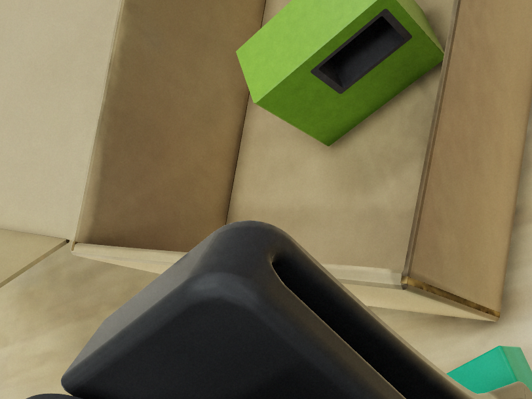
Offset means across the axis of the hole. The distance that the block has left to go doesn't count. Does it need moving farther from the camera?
Yes.

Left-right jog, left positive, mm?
-8.3 mm
